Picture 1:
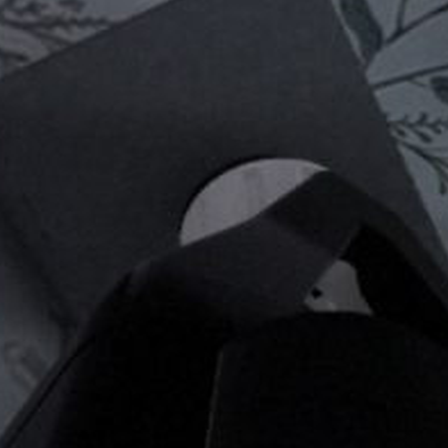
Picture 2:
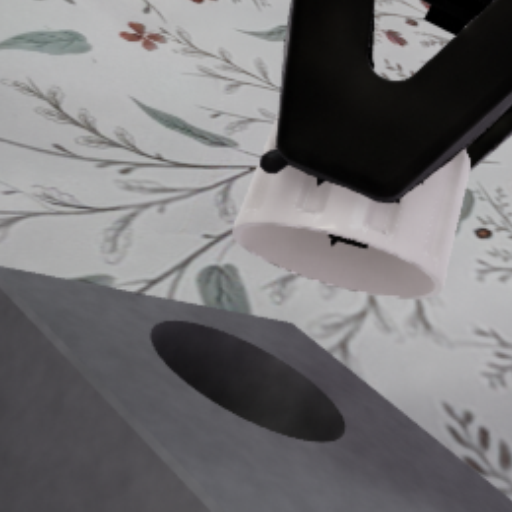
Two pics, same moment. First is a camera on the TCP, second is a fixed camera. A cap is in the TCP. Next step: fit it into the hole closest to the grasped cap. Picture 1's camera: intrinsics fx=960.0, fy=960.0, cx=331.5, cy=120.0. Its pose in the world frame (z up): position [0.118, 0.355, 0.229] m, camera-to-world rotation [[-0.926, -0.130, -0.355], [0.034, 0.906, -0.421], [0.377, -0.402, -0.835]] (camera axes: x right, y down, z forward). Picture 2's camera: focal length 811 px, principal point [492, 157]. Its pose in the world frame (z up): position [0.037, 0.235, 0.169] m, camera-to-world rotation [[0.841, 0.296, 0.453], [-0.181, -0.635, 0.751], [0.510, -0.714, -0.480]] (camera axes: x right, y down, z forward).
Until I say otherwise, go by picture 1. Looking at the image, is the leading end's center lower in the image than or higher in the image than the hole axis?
Higher
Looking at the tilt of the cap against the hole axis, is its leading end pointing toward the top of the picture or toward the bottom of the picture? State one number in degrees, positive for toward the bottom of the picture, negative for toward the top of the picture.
-26
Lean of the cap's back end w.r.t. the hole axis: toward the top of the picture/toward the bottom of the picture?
Down
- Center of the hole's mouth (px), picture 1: [263, 238]
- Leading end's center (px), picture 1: [275, 236]
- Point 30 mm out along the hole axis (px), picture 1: [279, 282]
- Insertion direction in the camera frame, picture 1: [-0.14, -0.09, 0.99]
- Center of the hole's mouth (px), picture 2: [251, 378]
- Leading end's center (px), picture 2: [338, 263]
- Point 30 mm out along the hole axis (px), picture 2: [368, 186]
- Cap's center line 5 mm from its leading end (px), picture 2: [349, 228]
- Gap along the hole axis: 19.5 mm
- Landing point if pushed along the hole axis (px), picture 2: [259, 393]
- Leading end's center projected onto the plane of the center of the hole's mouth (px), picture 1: [265, 212]
